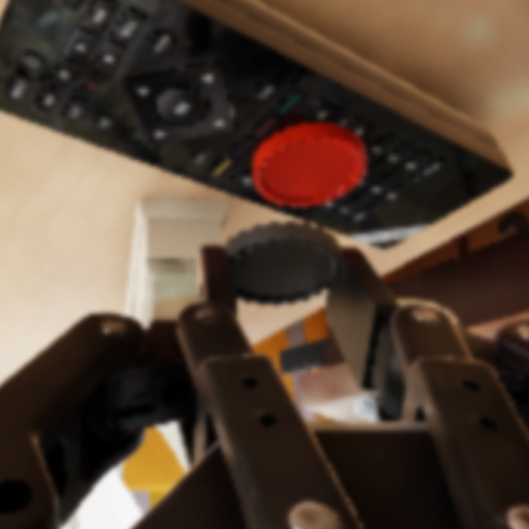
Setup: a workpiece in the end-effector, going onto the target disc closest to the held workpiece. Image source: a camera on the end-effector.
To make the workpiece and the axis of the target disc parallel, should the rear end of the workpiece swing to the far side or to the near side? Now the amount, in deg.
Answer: 4° to the far side

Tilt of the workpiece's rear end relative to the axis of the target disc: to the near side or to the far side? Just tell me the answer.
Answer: Near side

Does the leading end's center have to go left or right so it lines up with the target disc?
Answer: Right

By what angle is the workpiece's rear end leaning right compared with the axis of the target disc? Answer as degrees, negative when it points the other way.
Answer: -1

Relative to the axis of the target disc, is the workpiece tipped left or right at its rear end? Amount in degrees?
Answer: 1° left

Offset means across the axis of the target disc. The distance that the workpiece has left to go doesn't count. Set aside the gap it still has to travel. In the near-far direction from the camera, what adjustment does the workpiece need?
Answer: Move it farther from the camera.

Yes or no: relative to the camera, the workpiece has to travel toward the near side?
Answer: No

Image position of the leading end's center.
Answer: (277, 256)

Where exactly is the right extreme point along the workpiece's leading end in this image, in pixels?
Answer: (340, 248)

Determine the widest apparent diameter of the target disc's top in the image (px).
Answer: 115

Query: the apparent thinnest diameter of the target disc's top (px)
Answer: 67

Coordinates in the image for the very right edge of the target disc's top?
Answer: (367, 166)

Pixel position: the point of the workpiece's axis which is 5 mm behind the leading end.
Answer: (279, 271)

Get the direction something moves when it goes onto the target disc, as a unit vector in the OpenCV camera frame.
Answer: [-0.02, -0.87, 0.49]

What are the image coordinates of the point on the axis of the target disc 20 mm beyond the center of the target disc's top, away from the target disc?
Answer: (318, 232)

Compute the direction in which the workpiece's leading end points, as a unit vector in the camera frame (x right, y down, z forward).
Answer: [0.01, -0.84, 0.55]

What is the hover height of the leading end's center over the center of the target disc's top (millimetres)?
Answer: 28.5

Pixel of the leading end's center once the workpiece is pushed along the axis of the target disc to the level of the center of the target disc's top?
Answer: (268, 172)

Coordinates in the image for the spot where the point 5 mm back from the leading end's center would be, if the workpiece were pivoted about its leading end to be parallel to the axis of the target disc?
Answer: (279, 272)
